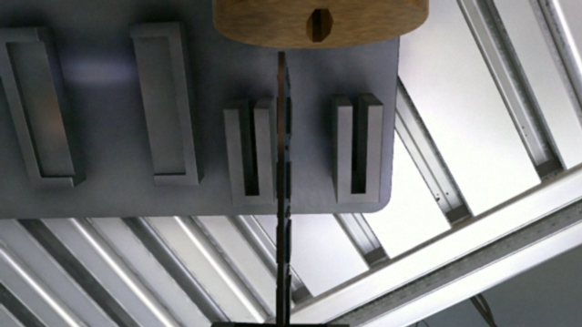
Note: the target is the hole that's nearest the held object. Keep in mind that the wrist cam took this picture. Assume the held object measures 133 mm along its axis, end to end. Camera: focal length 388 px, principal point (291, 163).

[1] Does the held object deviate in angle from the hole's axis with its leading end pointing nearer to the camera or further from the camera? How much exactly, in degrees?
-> further, 4°
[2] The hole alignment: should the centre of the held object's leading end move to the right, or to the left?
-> right
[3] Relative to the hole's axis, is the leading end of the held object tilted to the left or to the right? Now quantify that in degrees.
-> right, 1°
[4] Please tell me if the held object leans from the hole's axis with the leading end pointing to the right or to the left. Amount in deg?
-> right, 1°
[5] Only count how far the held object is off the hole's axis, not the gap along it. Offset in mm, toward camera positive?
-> 6.5 mm
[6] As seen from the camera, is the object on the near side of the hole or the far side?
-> near
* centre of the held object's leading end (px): (285, 67)
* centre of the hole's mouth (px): (318, 28)
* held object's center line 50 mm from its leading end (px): (284, 271)
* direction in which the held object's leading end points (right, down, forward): [0.01, -1.00, -0.03]
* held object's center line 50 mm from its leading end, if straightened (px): (289, 266)
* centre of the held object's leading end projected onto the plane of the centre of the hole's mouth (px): (284, 22)
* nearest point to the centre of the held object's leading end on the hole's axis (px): (319, 70)
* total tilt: 4°
